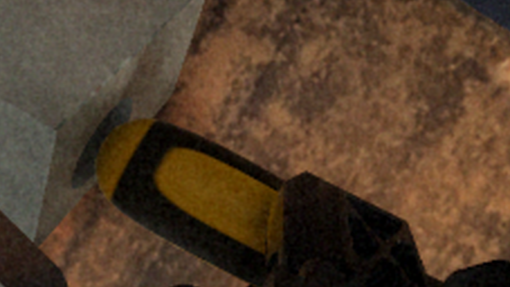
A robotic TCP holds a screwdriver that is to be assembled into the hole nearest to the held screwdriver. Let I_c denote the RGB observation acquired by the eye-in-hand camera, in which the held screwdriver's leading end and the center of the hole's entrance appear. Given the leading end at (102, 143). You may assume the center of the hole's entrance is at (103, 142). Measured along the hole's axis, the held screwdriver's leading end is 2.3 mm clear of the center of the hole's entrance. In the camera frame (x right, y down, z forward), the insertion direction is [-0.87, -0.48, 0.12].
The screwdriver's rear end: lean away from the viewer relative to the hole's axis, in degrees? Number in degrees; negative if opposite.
4

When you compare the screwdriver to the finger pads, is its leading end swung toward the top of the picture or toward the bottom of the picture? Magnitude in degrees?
0°
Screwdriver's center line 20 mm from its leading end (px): (175, 182)
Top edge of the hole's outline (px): (131, 98)
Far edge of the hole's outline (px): (113, 148)
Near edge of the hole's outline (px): (91, 135)
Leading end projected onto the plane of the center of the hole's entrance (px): (94, 138)
